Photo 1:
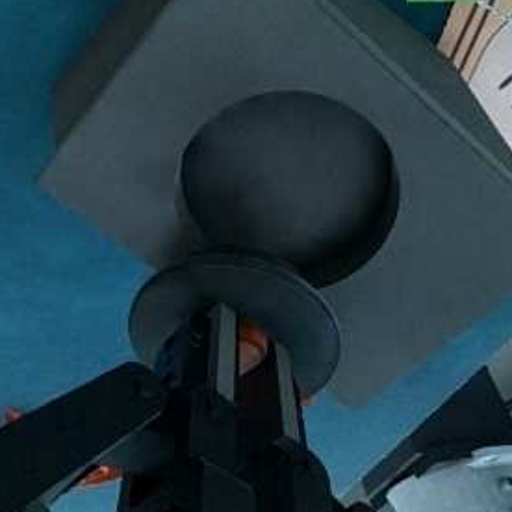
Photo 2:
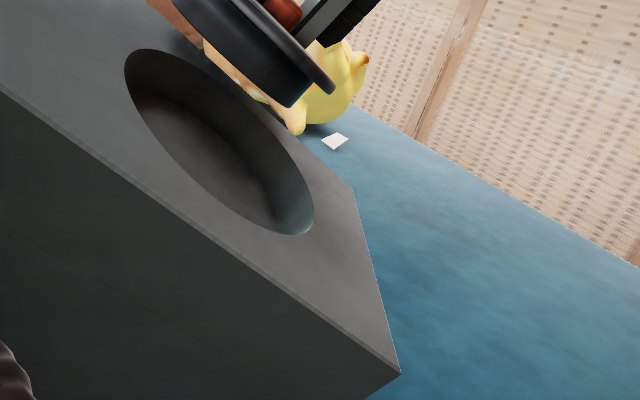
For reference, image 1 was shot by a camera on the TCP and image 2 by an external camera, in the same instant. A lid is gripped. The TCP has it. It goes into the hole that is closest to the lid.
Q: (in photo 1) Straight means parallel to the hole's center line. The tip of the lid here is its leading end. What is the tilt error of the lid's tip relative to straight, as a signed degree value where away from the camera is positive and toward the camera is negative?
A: -8°
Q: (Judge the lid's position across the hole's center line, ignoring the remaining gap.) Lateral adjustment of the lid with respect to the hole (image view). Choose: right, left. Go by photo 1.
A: Right
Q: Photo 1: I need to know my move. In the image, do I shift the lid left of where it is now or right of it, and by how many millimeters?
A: Right of it, 13 mm
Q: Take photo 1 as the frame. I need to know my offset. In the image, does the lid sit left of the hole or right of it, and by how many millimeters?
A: Left of it, 13 mm
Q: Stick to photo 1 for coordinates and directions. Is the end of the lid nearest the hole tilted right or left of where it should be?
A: right
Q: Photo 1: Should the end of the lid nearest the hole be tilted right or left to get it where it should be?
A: left
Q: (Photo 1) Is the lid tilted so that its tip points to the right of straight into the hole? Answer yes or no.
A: yes
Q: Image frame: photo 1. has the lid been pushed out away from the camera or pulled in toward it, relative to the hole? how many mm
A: pushed out away from the camera, 33 mm
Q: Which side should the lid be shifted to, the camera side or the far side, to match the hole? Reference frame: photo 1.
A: The camera side, 33 mm.
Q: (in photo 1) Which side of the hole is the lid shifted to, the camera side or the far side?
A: The far side, 33 mm.
